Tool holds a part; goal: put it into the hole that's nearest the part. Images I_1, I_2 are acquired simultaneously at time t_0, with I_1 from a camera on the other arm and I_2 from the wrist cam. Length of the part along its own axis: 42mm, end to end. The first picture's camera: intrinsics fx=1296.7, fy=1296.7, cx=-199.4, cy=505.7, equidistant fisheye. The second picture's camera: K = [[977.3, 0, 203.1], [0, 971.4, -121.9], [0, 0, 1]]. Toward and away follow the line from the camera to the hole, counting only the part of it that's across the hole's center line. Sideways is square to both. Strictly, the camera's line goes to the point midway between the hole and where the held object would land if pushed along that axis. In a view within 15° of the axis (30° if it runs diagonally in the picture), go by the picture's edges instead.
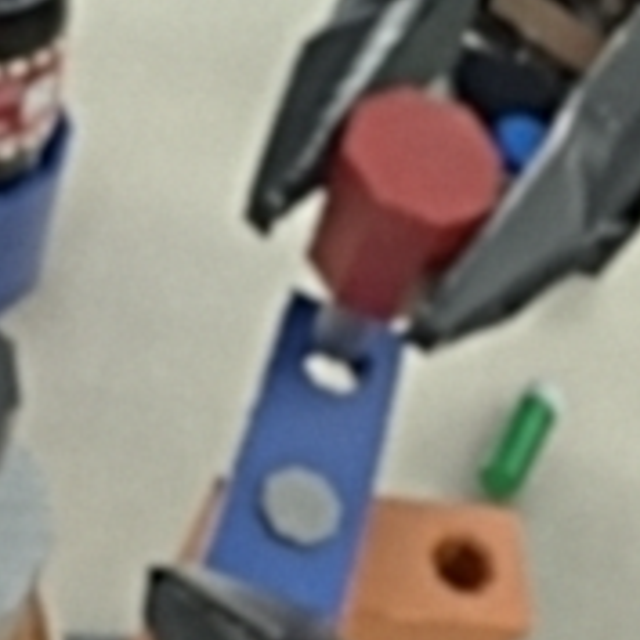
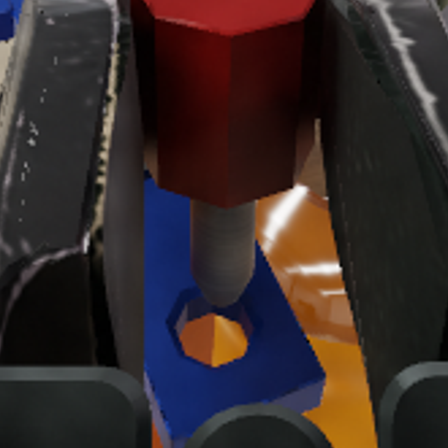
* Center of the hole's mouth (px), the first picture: [338, 359]
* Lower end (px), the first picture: [332, 352]
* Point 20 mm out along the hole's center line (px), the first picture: [388, 261]
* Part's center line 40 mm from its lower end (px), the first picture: [419, 163]
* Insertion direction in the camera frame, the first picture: [0.01, 0.51, 0.86]
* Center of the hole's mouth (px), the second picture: [214, 323]
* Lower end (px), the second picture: [221, 292]
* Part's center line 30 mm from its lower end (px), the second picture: [226, 78]
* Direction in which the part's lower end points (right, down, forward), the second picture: [-0.01, 0.90, 0.44]
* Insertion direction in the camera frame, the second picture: [-0.03, 0.81, 0.58]
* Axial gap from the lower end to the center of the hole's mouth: 2.7 mm
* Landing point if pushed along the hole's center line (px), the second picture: [220, 306]
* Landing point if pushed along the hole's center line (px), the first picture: [326, 364]

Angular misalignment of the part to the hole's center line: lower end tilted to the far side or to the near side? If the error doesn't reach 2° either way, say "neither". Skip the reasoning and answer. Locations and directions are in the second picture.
Near side

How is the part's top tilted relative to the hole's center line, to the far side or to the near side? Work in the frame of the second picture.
Far side

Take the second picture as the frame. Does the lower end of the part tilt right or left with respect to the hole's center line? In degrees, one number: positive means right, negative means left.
+2.1

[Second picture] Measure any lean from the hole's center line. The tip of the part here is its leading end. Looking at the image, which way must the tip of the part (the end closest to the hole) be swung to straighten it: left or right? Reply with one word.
left

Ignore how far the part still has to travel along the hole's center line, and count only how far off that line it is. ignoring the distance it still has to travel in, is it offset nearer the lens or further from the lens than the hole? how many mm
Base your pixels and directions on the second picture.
further from the lens, 2.2 mm

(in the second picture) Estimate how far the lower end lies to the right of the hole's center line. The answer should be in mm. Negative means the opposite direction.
+0.5
